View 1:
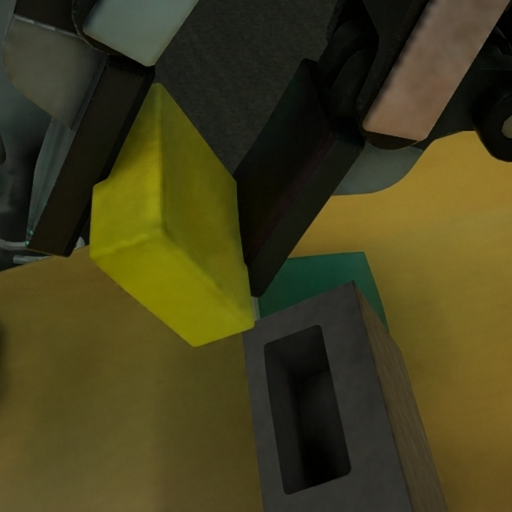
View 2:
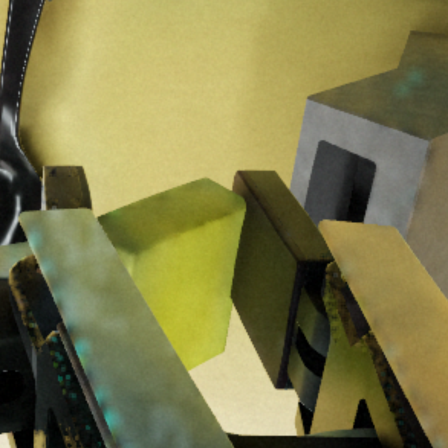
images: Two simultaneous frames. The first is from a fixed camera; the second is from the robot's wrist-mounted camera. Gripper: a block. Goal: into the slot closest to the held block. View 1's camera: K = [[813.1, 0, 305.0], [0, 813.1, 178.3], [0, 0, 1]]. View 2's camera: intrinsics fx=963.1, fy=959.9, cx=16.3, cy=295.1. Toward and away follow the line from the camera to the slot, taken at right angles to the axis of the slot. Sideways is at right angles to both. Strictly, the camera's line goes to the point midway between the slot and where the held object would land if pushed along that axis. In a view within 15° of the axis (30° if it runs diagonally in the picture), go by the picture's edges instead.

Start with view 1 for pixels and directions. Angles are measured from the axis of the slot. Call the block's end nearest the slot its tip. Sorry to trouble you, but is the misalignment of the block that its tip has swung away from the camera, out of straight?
Yes
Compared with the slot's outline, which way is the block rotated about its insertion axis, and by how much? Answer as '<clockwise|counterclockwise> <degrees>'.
clockwise 2
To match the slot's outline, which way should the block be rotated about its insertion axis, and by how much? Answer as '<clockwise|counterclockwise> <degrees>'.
counterclockwise 2
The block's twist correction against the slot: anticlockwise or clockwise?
The twist correction is anticlockwise.
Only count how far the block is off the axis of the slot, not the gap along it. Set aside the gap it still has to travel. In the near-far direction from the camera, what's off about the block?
It's too far from the camera.
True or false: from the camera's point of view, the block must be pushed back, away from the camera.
False
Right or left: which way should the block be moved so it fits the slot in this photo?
left
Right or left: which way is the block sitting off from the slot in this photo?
right
